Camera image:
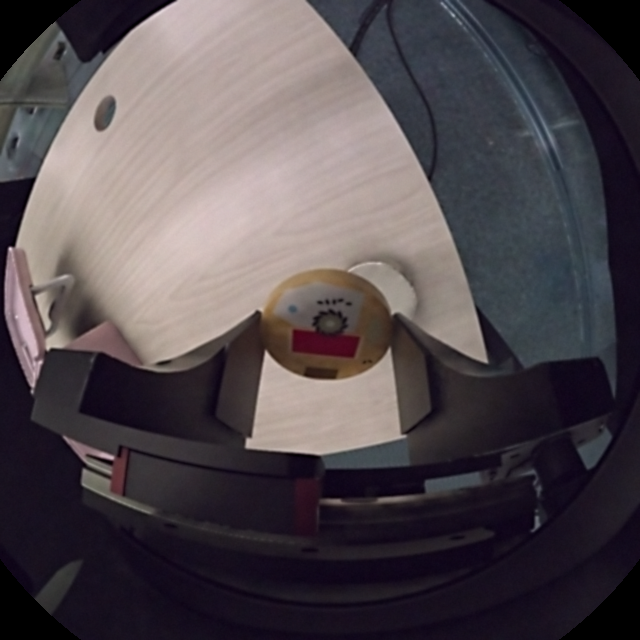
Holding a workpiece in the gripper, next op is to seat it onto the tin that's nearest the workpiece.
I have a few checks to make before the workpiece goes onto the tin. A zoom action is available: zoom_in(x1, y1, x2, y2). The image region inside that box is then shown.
zoom_in(210, 210, 490, 490)
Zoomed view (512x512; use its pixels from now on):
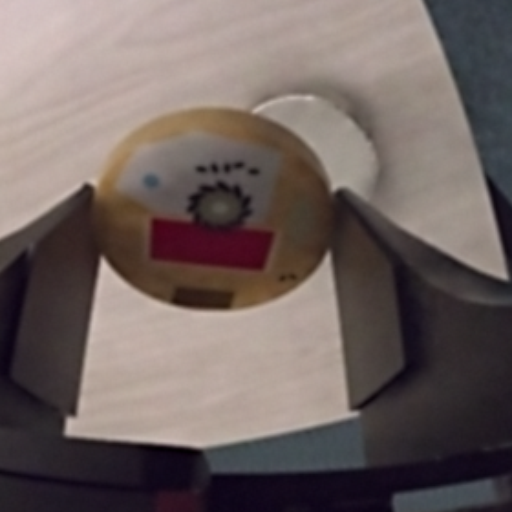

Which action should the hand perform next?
Tilt the workpiece's rear end 11 degrees left and 12 degrees toward the camera, pivoting on its leading end. Move the workpiece 26 mm right and 8 mm away from the camera. Then push it straight on.
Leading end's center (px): [213, 213]
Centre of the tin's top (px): [300, 172]
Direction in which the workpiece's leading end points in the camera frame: [0.04, -0.62, 0.78]
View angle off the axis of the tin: 21 degrees
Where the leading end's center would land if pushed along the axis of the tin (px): [243, 141]
